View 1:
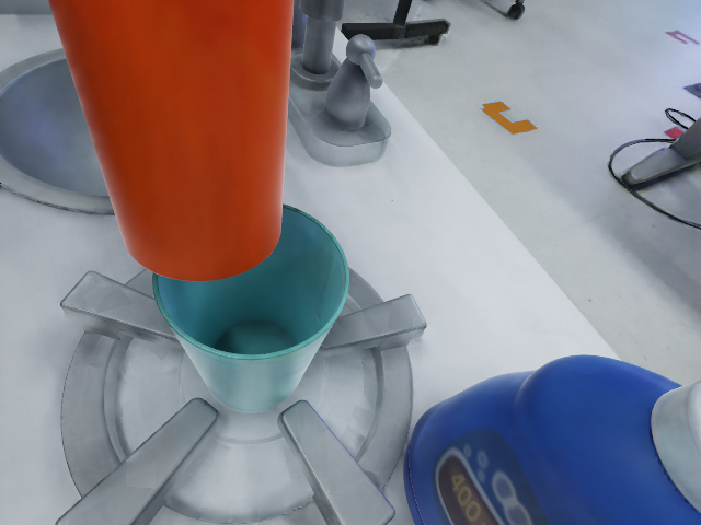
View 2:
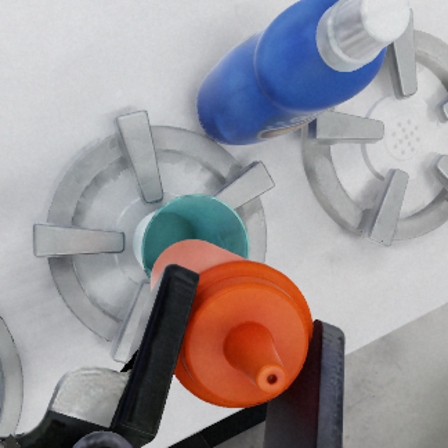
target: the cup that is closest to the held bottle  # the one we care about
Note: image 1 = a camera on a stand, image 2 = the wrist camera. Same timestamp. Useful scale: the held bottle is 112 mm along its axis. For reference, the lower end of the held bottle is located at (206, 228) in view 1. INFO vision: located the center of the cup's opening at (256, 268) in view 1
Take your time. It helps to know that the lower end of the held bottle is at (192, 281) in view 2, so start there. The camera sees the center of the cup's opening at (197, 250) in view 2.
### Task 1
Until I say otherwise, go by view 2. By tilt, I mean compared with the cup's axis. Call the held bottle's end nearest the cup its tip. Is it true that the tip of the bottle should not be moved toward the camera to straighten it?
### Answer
No
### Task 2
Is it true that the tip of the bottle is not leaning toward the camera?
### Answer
Yes
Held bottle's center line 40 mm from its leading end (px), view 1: (186, 49)
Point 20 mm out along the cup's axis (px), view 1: (258, 216)
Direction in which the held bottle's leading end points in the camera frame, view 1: [-0.17, 0.69, 0.71]
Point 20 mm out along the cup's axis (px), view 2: (211, 254)
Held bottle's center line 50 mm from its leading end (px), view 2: (213, 305)
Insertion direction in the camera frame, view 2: [-0.23, -0.14, 0.96]
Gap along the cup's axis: 9.0 mm
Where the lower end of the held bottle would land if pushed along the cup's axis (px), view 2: (186, 278)
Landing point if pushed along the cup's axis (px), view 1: (209, 251)
